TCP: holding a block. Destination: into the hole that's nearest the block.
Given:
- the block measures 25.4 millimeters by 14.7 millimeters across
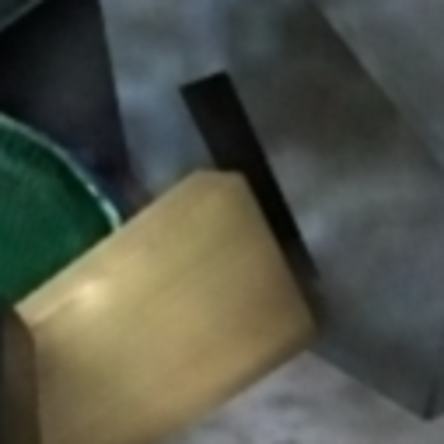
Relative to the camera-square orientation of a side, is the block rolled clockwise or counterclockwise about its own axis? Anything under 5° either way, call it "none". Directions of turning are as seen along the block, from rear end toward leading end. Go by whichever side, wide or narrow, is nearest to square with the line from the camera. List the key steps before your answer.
Across its leading end, its midline runs from (219, 168) to (297, 323)
Square to the camera, that would run from (208, 174) to (313, 328)
So it's rolled about 24° clockwise
Final answer: Clockwise

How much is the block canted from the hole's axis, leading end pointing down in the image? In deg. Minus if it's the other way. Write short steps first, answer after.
Leading end at (261, 251)
30 mm back along its center line: (80, 378)
If it were straight, that would be at (79, 376)
The difference has a component of 3.2 px down in the image
At about 6.88 px/mm, that's 3.2 / 6.88 = 0.5 mm
Its rear end leans asin(0.5 / 30) = 1° that way, so its leading end points up in the image
Final answer: -1

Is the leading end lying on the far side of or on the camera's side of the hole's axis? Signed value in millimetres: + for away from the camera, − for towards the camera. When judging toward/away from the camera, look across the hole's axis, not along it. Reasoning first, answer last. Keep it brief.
Leading end at (261, 251), hole at (248, 182)
Gap along the axis ≈ 1.7 mm
Pushed straight in, it lands at (272, 243)
Its miss has a component of 12.4 px away from the camera
Scale that way ≈ 2.65 px/mm
Offset = 12.4 / 2.65 = 4.7 mm
Final answer: 4.7

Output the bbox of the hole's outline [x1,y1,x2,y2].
[177, 69, 322, 282]

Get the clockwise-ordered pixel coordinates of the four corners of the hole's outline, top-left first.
(177, 87), (226, 69), (322, 282), (263, 260)

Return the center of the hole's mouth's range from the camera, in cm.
8.1 cm
